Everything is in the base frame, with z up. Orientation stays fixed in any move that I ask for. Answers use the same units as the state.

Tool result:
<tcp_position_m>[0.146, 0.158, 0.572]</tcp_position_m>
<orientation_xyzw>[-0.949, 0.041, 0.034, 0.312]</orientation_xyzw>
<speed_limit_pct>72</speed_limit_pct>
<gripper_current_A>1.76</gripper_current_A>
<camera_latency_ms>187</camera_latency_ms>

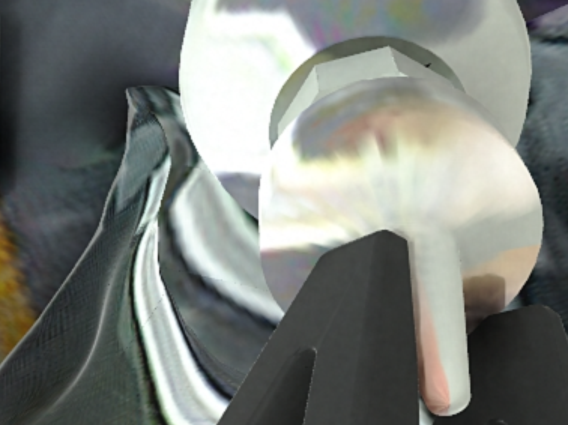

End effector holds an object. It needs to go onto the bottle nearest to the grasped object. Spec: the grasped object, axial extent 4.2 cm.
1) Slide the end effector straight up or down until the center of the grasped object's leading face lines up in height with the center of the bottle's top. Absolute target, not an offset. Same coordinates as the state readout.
[0.146, 0.158, 0.558]
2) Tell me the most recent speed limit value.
72%
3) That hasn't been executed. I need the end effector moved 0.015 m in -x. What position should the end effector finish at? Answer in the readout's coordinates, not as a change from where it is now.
[0.131, 0.158, 0.572]
